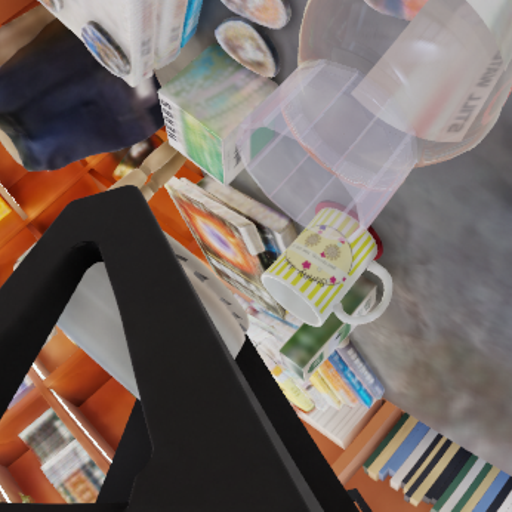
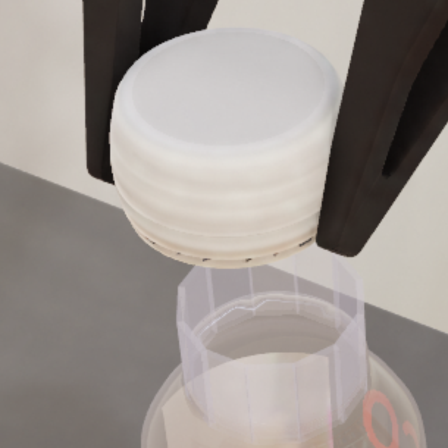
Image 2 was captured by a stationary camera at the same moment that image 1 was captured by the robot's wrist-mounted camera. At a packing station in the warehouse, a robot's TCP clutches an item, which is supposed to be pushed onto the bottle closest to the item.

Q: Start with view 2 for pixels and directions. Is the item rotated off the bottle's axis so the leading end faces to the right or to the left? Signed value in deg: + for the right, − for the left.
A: -2
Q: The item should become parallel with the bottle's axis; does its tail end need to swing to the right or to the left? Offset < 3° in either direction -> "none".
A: none
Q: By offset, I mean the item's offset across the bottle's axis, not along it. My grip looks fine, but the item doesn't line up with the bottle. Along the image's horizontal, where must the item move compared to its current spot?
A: To the right of it.
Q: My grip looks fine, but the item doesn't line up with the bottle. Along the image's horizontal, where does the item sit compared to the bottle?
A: To the left of it.
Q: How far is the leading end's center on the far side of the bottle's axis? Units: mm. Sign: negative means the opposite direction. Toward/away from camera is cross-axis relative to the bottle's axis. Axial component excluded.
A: -4
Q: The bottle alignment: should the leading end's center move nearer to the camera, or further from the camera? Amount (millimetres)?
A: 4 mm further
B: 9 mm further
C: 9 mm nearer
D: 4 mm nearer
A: A
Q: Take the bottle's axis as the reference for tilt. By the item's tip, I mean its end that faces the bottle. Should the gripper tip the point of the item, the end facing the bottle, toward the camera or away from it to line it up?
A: Away from it
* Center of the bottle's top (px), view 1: [297, 185]
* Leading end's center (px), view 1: [176, 270]
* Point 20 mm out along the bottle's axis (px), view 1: [236, 251]
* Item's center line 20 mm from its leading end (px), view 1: [109, 342]
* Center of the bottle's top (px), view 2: [269, 300]
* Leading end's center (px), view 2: [233, 199]
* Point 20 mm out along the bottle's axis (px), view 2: [263, 224]
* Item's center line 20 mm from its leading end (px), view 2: [229, 108]
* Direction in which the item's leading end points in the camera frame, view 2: [0.11, 0.74, 0.66]
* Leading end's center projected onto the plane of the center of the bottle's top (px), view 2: [245, 319]
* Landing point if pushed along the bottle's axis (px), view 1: [274, 169]
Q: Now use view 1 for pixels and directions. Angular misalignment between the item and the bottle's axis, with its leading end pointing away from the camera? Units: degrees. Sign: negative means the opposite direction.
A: 4
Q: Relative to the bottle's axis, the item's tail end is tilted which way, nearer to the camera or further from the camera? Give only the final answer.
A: Nearer
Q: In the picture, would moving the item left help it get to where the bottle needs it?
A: No
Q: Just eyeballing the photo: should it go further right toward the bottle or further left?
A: It should go further right.
